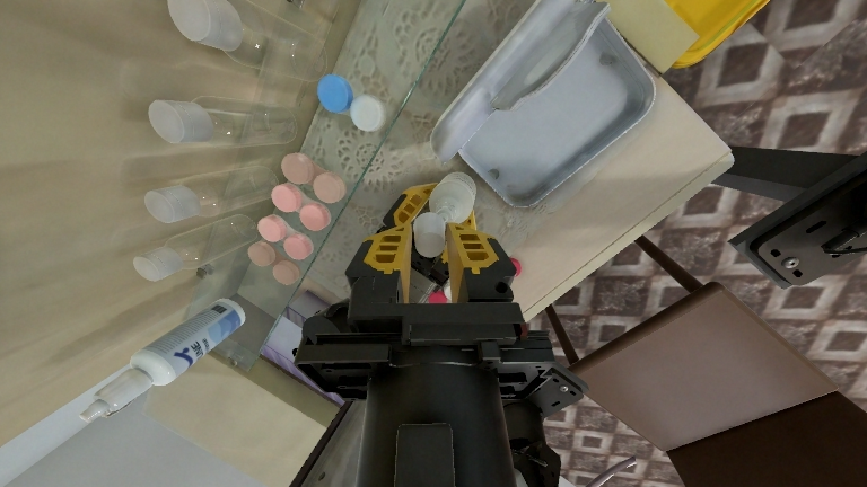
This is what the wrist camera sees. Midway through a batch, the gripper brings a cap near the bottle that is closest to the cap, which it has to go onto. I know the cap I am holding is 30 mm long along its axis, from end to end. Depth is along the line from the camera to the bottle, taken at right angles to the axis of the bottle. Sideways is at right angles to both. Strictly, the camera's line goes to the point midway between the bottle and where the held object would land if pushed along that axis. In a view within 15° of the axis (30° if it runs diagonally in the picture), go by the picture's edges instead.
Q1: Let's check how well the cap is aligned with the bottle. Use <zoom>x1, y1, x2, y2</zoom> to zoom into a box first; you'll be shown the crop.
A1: <zoom>380, 160, 500, 280</zoom>
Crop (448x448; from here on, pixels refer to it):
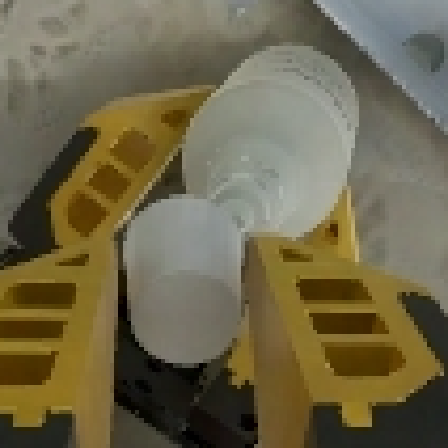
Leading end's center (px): [183, 250]
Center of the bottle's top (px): [232, 224]
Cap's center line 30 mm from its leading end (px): [186, 320]

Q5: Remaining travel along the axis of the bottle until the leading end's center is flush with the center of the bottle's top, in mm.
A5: Unclear at this size: about 3 to 25 mm. A closer look would settle it.
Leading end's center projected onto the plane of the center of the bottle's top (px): [195, 229]
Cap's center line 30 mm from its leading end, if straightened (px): [150, 308]

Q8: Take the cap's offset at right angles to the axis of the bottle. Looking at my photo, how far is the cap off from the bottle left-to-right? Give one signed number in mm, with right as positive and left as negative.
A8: -6.6 mm

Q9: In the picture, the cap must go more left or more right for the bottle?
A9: More right

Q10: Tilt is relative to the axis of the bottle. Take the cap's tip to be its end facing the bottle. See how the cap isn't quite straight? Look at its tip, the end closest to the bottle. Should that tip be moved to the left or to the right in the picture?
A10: Right

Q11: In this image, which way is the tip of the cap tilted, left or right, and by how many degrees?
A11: Left, 13 degrees

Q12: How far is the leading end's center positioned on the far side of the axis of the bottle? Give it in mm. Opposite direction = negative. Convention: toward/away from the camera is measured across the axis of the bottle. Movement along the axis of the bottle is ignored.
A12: +5.1

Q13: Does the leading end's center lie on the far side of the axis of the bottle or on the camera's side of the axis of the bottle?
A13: Far side
